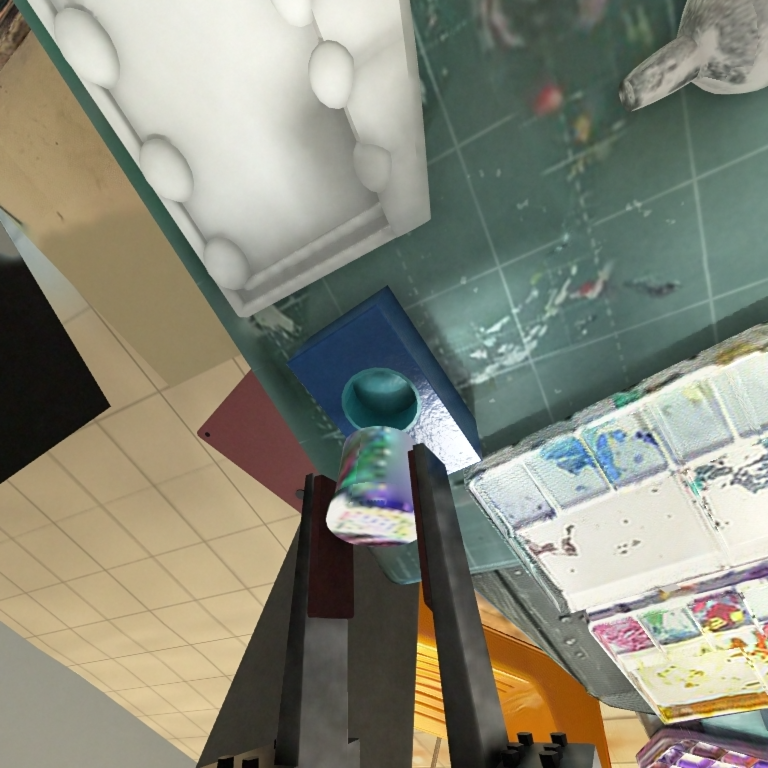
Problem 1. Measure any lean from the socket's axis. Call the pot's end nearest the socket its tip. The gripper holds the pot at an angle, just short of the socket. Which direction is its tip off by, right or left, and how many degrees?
Left, 9 degrees
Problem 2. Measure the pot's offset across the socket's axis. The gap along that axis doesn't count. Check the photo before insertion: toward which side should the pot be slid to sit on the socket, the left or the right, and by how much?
The left, 4.1 mm
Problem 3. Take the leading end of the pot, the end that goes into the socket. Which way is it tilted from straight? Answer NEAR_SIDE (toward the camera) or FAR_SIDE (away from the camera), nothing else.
NEAR_SIDE
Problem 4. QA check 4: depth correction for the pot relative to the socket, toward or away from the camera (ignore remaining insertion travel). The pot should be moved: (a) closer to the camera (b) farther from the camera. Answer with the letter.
a
